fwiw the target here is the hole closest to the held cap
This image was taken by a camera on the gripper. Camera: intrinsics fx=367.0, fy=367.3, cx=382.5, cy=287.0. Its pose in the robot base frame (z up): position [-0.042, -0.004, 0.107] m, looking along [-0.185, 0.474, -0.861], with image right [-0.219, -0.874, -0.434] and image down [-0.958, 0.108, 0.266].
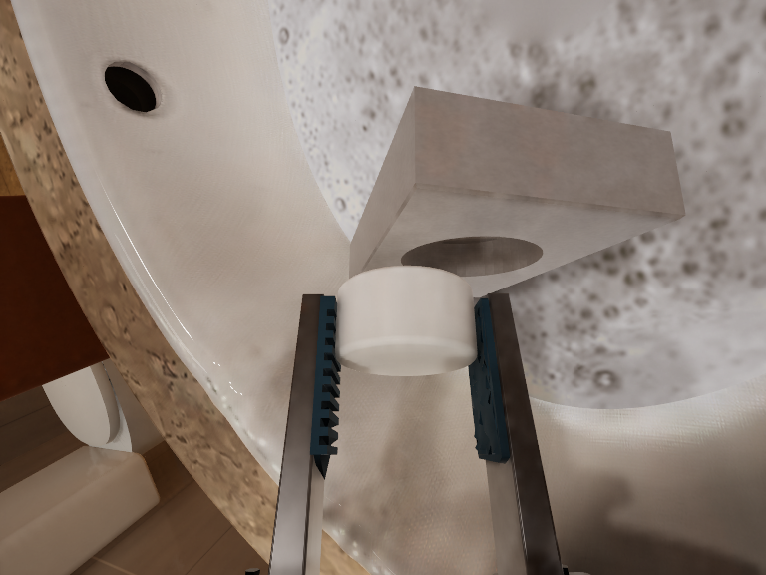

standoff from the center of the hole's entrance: 10.7 mm
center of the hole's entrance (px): [468, 260]

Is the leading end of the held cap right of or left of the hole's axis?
left
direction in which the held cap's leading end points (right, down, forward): [0.01, -0.90, 0.43]
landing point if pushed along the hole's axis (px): [404, 262]

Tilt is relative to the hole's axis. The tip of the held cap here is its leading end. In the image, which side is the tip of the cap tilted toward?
Left

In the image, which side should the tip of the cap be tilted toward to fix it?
Right
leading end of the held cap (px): [404, 295]
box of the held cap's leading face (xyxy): [337, 263, 472, 318]

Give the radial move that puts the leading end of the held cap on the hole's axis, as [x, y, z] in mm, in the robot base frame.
[-3.4, -18.6, -6.2]

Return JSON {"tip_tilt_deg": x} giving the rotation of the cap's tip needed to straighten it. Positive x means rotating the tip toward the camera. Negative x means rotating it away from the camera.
{"tip_tilt_deg": 13}
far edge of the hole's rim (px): [464, 276]
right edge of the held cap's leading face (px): [472, 292]
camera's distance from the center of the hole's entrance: 11.6 cm

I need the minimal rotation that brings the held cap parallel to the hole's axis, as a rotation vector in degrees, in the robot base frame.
[-3, -11, -5]

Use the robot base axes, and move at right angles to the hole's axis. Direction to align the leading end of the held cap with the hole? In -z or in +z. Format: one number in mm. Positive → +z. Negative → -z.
-6.2
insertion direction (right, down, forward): [0.01, -0.98, 0.22]
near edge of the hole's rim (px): [475, 236]
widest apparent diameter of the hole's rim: 142 px
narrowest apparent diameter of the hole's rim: 40 px
